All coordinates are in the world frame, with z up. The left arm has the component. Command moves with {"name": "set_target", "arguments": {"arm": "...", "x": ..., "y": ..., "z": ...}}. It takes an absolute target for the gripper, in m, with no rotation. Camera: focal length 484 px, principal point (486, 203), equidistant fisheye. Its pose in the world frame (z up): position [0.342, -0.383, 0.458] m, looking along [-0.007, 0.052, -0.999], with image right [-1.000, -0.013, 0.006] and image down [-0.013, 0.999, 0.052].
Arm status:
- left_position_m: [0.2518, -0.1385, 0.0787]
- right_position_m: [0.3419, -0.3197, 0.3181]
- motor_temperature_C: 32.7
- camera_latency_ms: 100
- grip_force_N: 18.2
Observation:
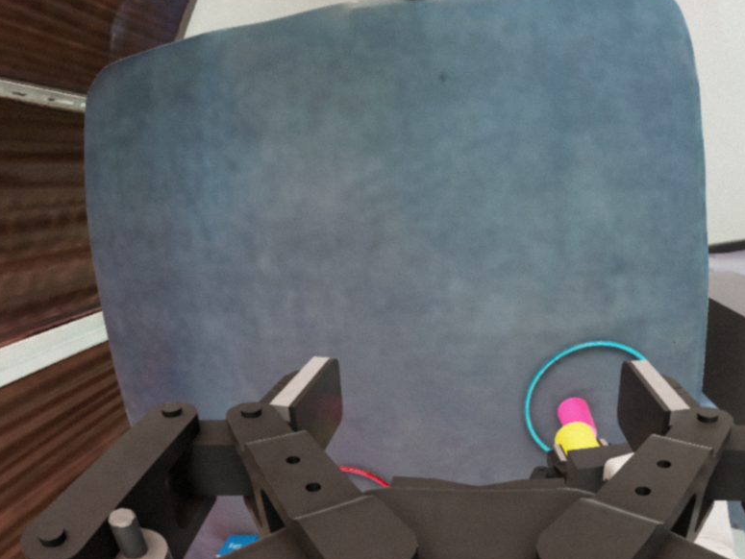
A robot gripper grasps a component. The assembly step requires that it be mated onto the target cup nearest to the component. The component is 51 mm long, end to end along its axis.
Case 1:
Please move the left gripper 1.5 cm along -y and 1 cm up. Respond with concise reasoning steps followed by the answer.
Now at [0.2518, -0.1385, 0.0787]
Move by [0.0000, -0.0150, 0.0100]
x: 0.2518 + 0.0000 = 0.2518
y: -0.1385 - 0.0150 = -0.1535
z: 0.0787 + 0.0100 = 0.0887
Final answer: {"name": "set_target", "arguments": {"arm": "left", "x": 0.2518, "y": -0.1535, "z": 0.0887}}

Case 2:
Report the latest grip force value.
18.2 N
